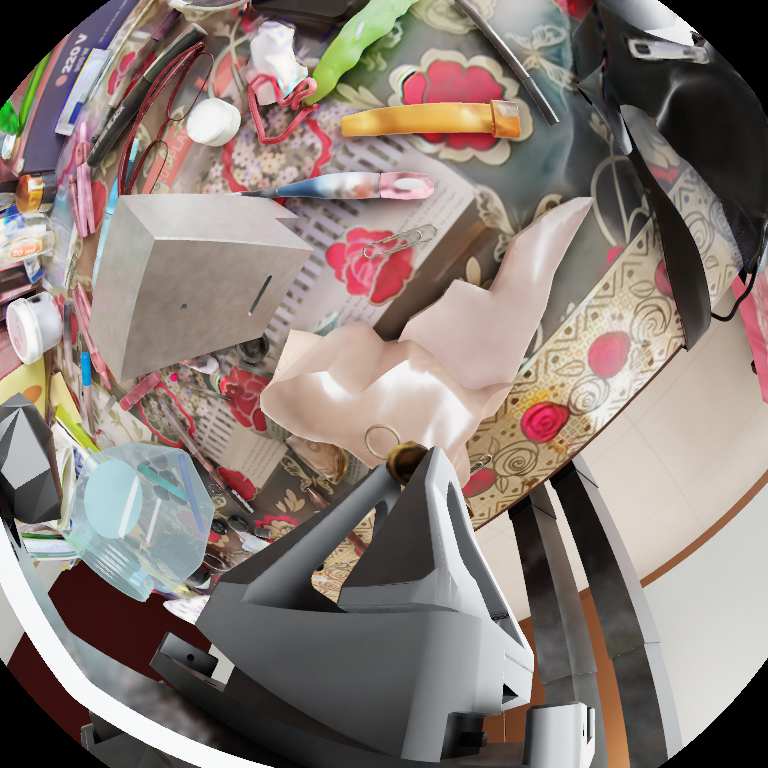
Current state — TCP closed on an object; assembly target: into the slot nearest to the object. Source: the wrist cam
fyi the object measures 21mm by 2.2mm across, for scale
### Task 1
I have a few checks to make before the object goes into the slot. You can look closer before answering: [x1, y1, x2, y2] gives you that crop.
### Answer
[170, 240, 530, 600]
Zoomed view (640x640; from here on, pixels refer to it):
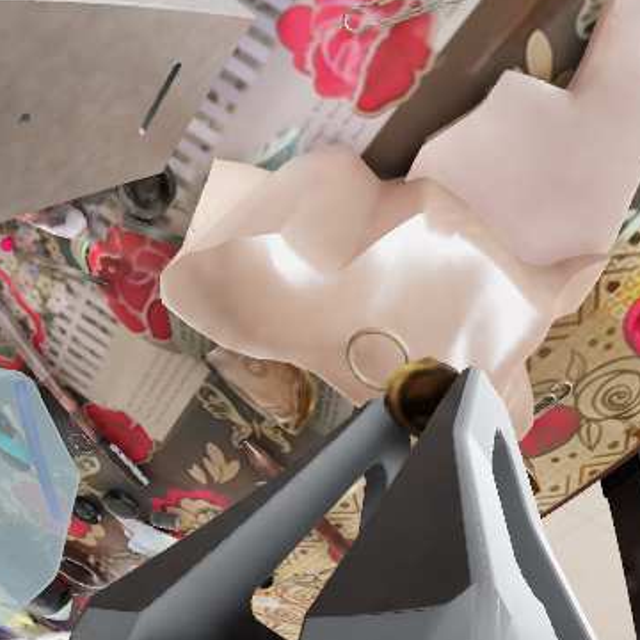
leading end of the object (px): (352, 336)
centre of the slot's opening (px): (158, 100)
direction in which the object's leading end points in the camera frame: [-0.76, -0.65, 0.09]
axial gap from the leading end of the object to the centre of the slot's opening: 7.2 cm
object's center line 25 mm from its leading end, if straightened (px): (436, 411)
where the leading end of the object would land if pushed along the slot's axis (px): (132, 127)
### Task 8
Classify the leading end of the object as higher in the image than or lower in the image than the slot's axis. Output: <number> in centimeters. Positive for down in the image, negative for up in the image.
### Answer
0.9
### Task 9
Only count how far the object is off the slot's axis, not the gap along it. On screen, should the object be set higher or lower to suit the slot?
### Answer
higher
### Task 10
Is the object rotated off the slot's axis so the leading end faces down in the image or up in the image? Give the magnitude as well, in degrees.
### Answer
1.4° down
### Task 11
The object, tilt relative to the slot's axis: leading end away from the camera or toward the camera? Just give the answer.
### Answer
away
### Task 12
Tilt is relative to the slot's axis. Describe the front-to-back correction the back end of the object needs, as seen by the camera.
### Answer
Leaning away from the camera
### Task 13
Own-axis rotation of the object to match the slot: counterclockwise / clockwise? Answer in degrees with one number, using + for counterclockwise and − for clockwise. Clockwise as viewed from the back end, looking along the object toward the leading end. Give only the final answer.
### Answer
0.0
